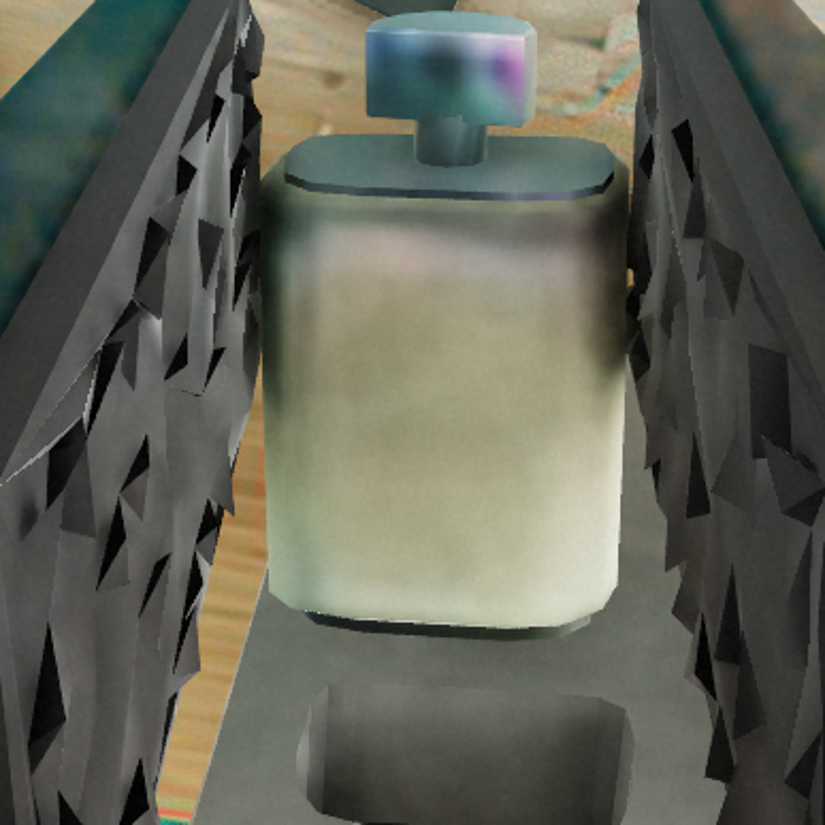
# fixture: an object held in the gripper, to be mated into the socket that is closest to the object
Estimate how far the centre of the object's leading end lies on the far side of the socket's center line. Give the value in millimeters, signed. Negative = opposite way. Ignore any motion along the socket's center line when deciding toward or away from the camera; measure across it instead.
-4.1

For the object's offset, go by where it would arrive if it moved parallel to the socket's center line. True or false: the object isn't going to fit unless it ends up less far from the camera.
False

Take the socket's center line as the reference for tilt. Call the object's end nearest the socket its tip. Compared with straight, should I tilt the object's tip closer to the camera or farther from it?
Farther from the camera.

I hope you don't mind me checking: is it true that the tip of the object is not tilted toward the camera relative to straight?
No

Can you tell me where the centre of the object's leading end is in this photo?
[444, 591]

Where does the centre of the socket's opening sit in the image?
[467, 757]

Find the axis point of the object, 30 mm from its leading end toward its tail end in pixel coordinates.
[448, 91]

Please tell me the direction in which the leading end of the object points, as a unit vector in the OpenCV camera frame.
[-0.01, 0.97, 0.26]

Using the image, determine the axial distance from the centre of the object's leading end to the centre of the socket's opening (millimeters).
15.0 mm

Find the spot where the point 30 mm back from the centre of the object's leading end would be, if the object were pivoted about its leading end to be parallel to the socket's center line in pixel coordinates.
[481, 104]

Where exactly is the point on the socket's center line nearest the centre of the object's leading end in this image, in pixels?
[485, 554]

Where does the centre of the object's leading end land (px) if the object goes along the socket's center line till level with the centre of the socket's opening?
[428, 799]
